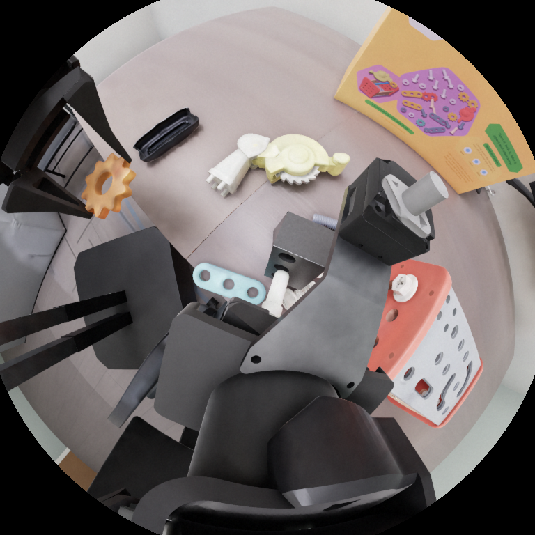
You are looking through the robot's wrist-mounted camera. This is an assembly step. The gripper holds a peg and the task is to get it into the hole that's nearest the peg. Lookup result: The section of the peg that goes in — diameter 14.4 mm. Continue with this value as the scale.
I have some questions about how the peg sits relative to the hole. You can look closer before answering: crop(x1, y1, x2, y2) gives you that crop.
crop(220, 240, 320, 340)
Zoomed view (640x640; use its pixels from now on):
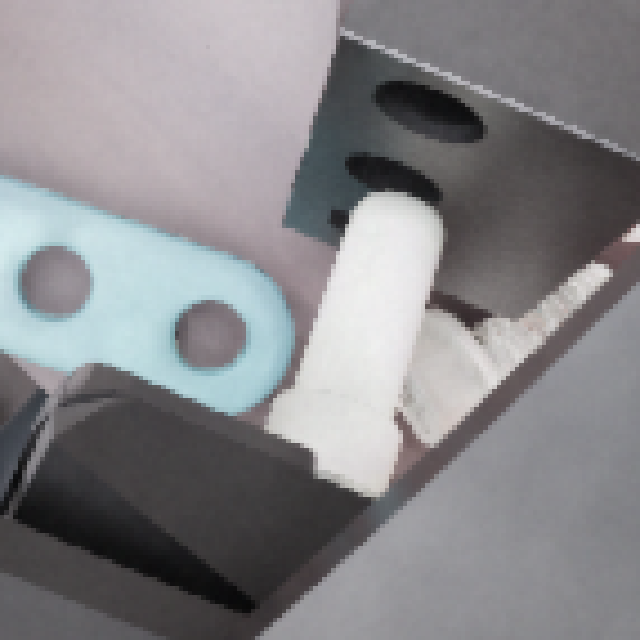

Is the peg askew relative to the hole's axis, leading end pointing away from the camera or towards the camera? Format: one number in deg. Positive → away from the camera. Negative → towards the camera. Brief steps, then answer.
If it were straight, the peg would be seen about 71° from end-on
It's seen about 58° from end-on
Its back end leans 71 - 58 = 13° towards the camera, so its leading end points away from the camera
Final answer: 13

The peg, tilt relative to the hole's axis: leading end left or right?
left
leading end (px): (402, 212)
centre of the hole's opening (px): (393, 180)
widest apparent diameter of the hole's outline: 103 px
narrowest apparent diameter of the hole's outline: 36 px
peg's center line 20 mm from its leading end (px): (367, 324)
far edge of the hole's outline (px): (387, 196)
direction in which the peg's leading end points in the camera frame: [0.29, -0.79, 0.53]
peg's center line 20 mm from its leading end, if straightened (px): (355, 331)
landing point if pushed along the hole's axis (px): (409, 194)
